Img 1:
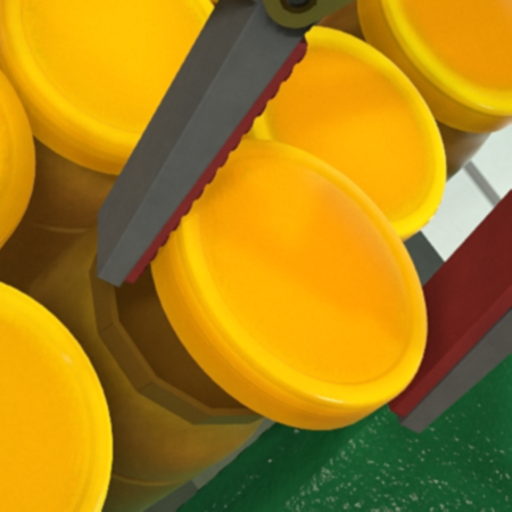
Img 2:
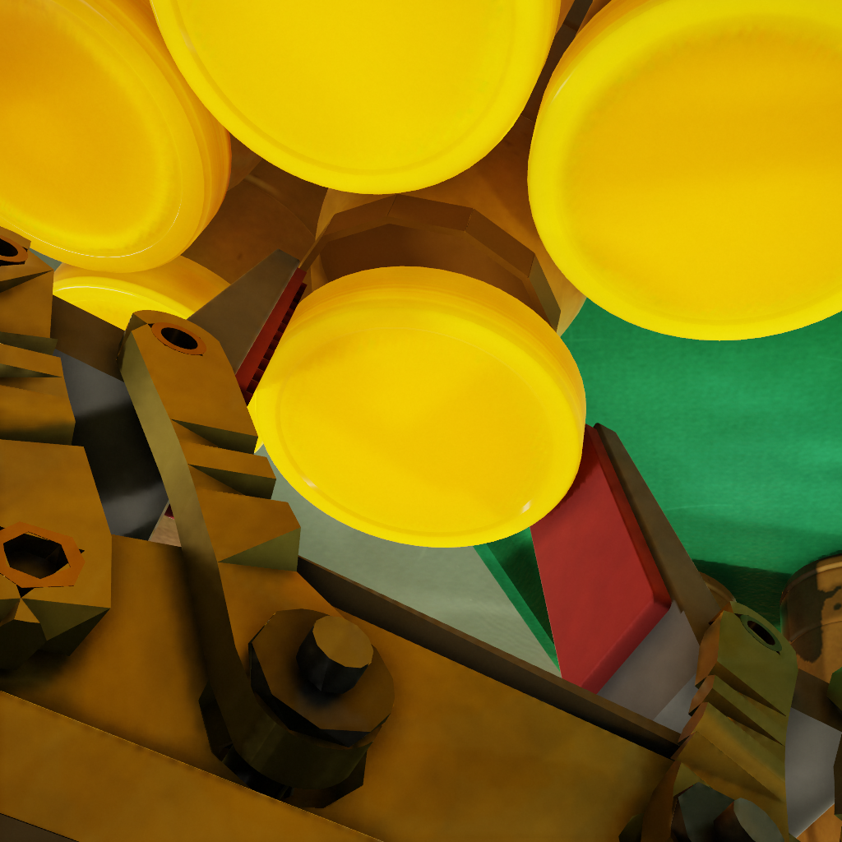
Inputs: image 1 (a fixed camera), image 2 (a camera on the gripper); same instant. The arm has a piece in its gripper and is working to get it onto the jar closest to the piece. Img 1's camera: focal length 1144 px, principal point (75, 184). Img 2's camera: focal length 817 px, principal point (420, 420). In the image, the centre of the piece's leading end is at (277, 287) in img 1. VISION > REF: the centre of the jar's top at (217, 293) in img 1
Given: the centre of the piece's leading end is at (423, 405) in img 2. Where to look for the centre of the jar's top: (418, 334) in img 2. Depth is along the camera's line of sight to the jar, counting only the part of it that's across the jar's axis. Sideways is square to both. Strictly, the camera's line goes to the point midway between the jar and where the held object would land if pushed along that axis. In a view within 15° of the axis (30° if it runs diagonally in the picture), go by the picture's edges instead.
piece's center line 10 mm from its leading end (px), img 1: (308, 264)
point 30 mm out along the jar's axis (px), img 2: (373, 451)
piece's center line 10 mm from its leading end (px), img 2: (413, 442)
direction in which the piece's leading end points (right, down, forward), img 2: [0.17, -0.67, 0.73]
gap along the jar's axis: 14.0 mm
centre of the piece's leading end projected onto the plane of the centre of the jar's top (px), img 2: (441, 353)
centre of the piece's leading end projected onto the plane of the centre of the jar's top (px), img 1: (240, 312)
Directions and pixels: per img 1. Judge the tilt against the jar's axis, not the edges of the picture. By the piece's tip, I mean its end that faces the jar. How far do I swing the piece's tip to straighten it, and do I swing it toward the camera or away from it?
7°, away from the camera
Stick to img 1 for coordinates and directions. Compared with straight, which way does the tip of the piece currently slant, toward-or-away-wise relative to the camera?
Toward the camera
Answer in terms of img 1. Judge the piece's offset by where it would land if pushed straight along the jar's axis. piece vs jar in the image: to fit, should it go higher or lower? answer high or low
high
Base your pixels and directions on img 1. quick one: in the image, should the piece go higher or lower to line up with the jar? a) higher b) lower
a
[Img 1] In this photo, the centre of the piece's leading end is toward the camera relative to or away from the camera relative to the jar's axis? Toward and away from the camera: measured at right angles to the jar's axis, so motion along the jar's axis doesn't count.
away
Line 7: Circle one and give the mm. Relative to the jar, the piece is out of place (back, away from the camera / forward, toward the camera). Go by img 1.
Back, away from the camera, 2.3 mm
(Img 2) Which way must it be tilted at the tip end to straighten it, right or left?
right
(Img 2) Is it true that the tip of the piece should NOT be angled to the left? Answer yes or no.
yes
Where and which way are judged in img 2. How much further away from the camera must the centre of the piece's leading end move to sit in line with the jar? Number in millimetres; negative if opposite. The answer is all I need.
-2.8
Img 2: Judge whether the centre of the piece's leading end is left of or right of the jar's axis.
right
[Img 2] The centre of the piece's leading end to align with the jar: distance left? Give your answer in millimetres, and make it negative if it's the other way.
+5.5
